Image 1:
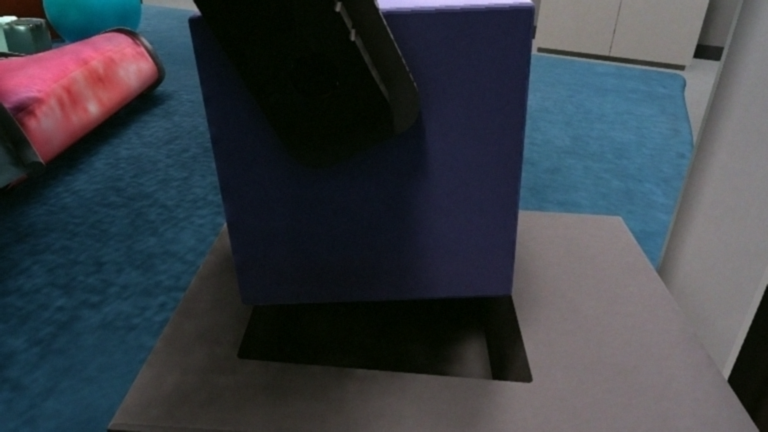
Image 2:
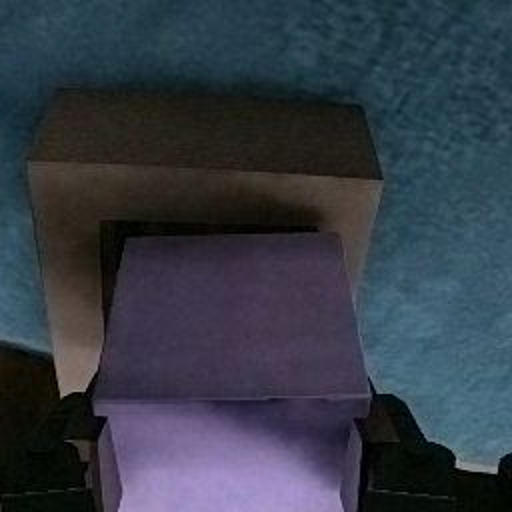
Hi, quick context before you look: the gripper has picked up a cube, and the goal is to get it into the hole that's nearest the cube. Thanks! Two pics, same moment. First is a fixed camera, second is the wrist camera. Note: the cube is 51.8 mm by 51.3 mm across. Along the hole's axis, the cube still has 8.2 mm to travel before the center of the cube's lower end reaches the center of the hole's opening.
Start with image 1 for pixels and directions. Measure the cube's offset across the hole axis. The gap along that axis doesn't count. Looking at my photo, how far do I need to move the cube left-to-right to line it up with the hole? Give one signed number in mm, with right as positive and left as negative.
+3.7 mm
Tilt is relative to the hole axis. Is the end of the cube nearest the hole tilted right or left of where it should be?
right
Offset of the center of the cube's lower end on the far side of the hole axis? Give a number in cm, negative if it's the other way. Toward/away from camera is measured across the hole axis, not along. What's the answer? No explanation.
+0.77
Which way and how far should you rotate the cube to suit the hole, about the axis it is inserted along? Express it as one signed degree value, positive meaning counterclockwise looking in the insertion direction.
-4°
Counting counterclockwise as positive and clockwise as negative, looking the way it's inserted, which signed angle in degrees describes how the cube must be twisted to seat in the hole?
-4°
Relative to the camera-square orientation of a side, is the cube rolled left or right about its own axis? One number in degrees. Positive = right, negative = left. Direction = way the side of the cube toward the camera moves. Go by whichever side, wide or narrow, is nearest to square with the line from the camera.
-1
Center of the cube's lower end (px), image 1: (371, 234)
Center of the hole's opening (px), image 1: (385, 285)
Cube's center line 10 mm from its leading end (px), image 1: (368, 194)
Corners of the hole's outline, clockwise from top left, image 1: (284, 218), (496, 231), (533, 382), (227, 362)
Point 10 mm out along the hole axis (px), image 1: (387, 245)
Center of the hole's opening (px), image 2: (201, 302)
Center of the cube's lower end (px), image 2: (231, 316)
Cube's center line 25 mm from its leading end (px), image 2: (230, 388)
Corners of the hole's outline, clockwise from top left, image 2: (94, 215), (318, 227), (291, 373), (106, 364)
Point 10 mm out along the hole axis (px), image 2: (200, 330)
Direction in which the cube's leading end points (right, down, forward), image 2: [-0.01, -0.59, 0.81]
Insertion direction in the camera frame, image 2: [-0.02, -0.65, 0.76]
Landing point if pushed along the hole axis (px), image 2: (231, 293)
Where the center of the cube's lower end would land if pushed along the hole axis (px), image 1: (369, 265)
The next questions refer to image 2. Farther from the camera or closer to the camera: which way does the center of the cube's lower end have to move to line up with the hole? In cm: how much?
0.37 cm farther
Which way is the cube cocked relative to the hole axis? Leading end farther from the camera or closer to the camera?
Farther
